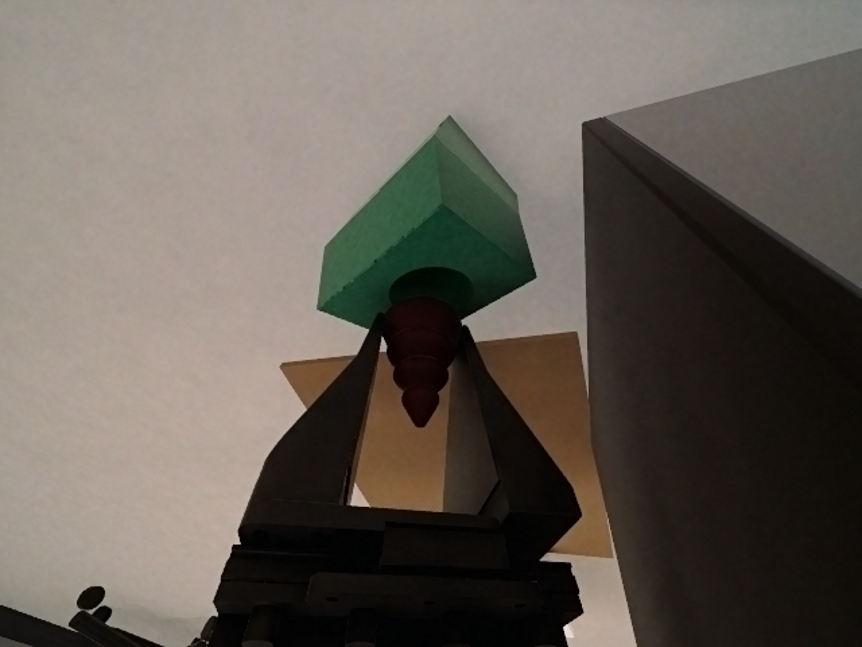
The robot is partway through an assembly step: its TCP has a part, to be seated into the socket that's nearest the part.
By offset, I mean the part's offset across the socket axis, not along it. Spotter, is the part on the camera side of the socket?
No

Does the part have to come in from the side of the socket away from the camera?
Yes

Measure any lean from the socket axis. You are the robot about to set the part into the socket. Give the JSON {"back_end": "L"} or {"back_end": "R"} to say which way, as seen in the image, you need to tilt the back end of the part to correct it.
{"back_end": "R"}

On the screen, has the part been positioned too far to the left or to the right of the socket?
It has been positioned too far to the left.

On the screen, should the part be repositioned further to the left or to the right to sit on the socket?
It should be repositioned further to the right.

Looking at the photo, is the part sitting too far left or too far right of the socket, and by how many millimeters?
Too far left, 5 mm

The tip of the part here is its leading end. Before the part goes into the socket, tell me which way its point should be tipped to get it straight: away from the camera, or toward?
Toward
